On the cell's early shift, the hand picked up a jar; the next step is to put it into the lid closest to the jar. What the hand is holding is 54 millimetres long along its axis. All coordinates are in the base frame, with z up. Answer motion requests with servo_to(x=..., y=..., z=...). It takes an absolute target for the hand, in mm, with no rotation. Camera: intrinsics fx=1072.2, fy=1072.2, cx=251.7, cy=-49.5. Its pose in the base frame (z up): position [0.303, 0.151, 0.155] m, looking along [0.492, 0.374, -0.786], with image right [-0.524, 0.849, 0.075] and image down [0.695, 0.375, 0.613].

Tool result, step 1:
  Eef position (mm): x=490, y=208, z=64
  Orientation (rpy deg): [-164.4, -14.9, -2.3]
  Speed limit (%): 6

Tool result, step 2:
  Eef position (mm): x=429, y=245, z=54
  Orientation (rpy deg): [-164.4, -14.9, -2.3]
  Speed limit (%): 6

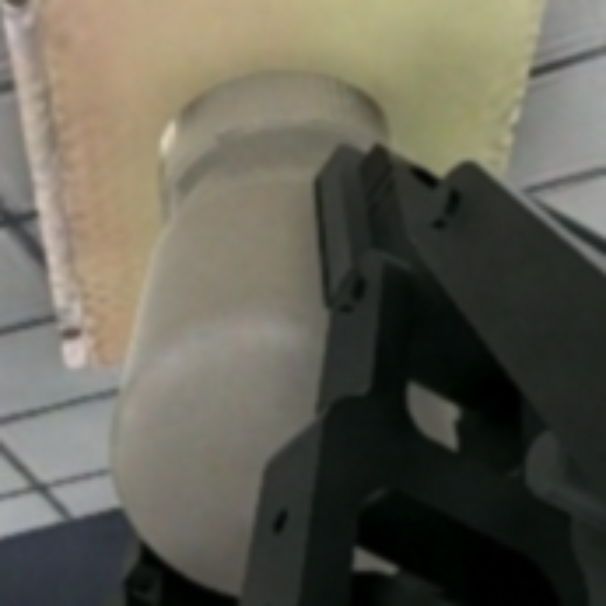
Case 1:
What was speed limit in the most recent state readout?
6%
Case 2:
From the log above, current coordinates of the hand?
x=429, y=245, z=54
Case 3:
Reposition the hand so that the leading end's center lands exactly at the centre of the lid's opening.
servo_to(x=429, y=245, z=43)
